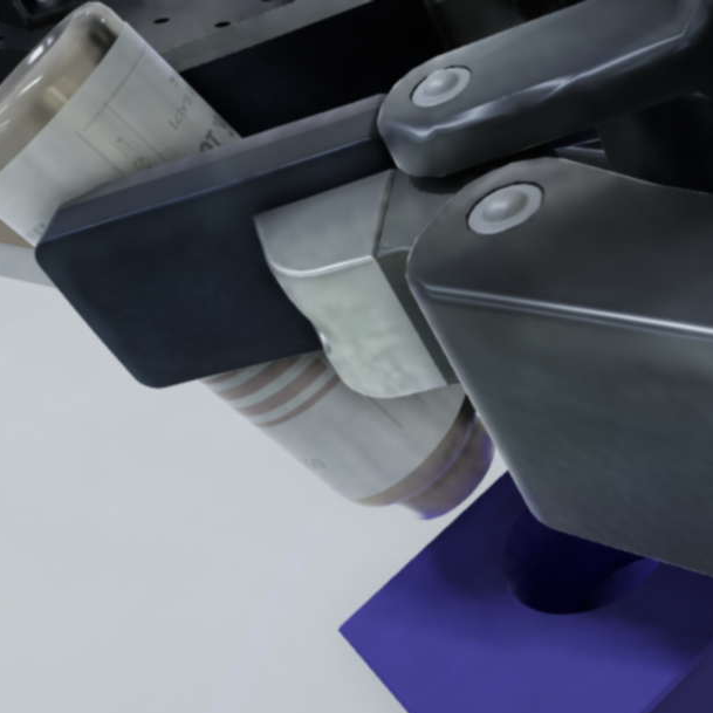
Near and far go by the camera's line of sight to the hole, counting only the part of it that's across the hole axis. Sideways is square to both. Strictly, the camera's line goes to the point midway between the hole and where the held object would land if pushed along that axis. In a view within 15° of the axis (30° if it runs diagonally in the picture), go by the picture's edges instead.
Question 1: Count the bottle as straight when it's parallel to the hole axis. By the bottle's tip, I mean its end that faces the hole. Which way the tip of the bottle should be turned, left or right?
It should be turned to the left.

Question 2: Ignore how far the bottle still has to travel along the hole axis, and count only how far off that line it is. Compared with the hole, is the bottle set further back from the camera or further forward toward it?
Further back

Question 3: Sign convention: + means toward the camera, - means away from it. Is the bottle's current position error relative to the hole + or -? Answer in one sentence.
The error is -.

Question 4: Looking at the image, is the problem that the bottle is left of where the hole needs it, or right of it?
It's left of it.

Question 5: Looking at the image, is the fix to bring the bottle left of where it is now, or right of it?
The fix is to bring it right.
